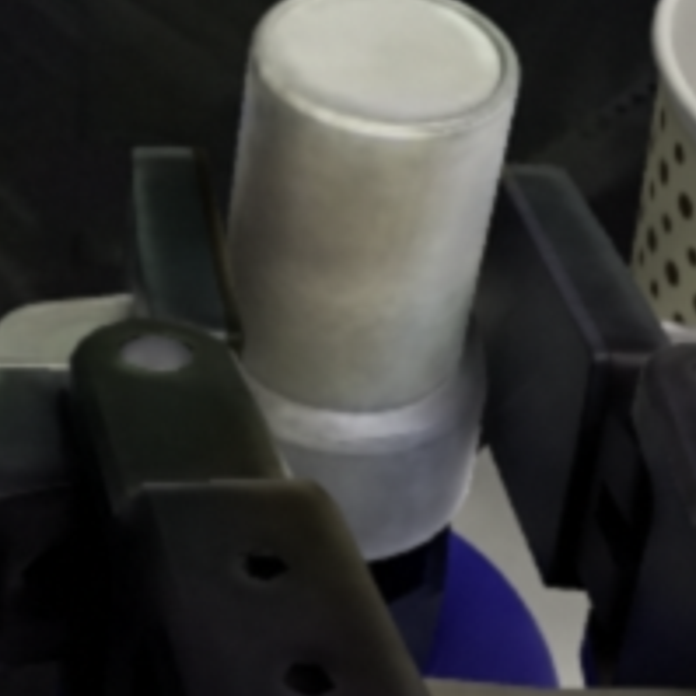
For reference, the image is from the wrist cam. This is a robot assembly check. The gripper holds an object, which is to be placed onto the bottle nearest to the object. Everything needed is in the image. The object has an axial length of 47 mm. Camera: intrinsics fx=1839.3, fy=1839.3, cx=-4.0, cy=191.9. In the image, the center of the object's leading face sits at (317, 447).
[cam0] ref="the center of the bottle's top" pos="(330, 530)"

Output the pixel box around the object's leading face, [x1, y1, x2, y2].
[168, 343, 470, 564]

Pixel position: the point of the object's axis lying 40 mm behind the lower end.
(374, 118)

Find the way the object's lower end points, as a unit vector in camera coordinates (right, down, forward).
[-0.01, 0.77, 0.64]

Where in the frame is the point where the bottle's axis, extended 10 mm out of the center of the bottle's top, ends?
(342, 458)

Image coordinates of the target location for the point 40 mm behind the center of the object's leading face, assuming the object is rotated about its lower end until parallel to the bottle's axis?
(367, 116)

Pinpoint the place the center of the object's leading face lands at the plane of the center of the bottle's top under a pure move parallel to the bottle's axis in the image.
(314, 469)

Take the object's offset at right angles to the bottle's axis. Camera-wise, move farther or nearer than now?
Nearer

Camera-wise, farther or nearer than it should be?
Farther

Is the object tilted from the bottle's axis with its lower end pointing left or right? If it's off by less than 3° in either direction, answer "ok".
ok

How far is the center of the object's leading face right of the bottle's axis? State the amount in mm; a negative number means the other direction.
-2

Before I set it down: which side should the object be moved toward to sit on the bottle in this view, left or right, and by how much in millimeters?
Right, 2 millimeters

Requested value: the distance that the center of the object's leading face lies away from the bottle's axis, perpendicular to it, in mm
8 mm
